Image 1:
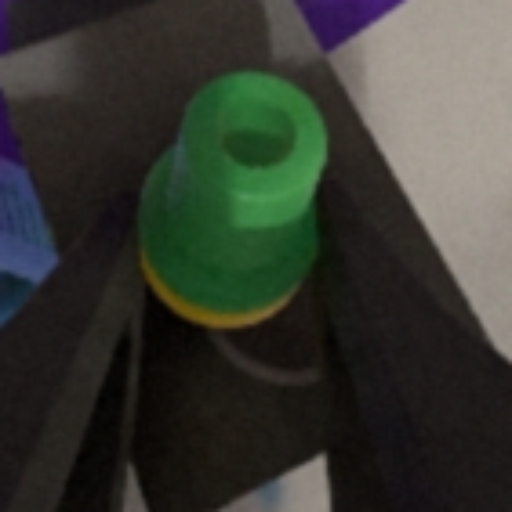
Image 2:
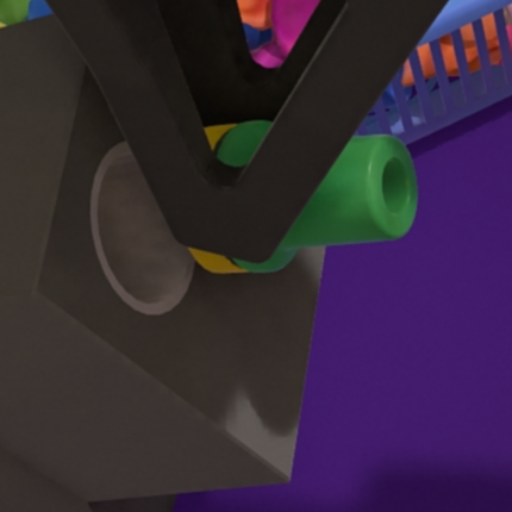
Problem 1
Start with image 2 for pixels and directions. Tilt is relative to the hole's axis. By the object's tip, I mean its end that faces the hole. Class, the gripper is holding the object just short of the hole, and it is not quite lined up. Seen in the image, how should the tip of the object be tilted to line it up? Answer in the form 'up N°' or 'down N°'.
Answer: down 6°

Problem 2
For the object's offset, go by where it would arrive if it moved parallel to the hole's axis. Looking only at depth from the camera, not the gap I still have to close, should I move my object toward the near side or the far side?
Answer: Toward the near side.

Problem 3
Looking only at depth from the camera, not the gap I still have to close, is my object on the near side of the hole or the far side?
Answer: It's on the far side.

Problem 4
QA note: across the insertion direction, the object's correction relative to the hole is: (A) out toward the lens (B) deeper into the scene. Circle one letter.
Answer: A

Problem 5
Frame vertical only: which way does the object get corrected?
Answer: Toward the bottom
